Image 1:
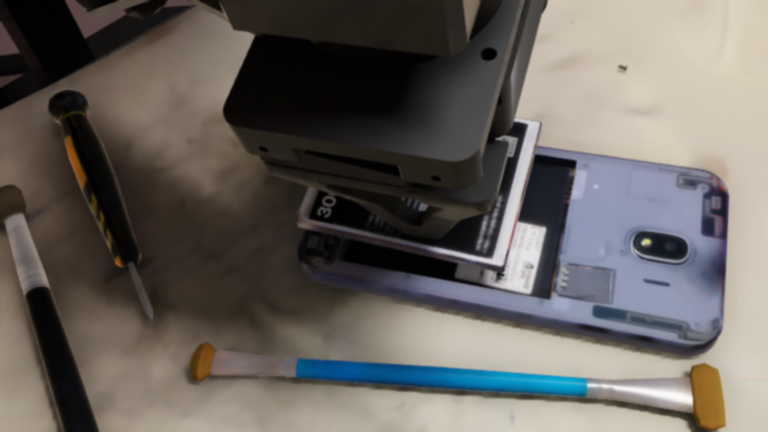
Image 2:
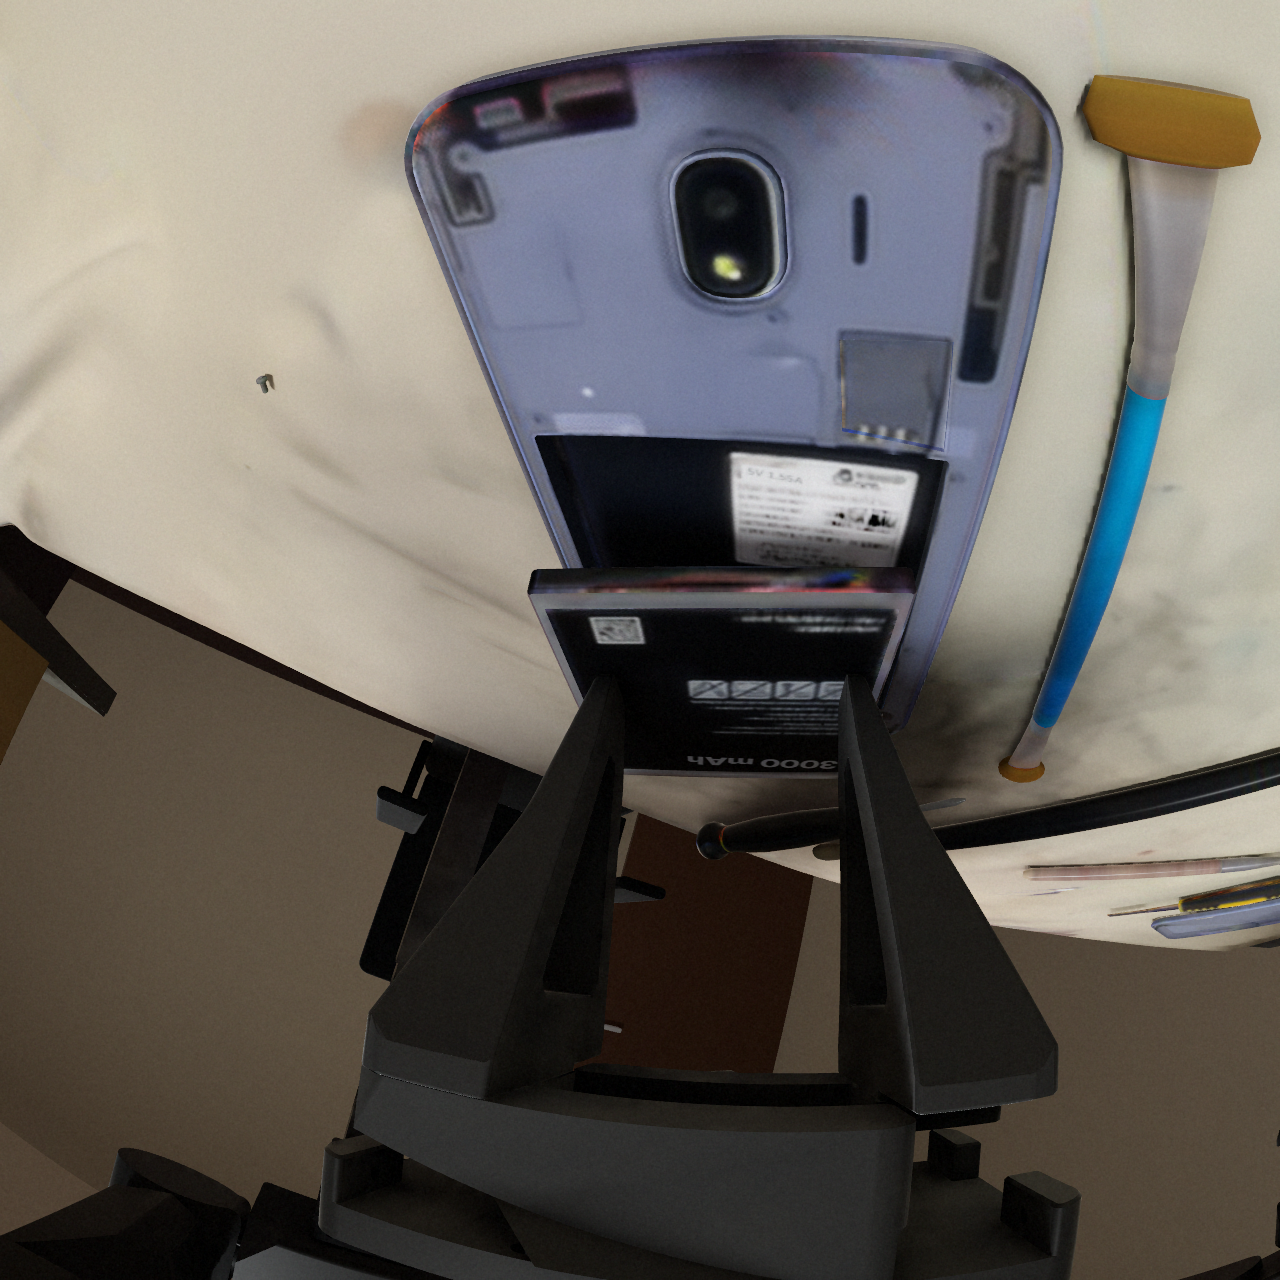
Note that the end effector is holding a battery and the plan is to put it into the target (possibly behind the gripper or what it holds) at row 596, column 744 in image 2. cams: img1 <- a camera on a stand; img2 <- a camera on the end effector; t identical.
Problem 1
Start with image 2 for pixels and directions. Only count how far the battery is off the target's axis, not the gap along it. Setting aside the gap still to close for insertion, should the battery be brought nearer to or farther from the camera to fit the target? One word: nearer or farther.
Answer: nearer
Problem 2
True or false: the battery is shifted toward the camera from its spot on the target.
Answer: False
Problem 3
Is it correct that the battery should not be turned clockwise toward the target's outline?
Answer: Yes
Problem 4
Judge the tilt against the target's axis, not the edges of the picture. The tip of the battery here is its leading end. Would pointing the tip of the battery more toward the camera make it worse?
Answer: No
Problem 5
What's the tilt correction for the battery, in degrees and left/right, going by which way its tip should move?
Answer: 9° right
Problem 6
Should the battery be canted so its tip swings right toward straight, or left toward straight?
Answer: Right
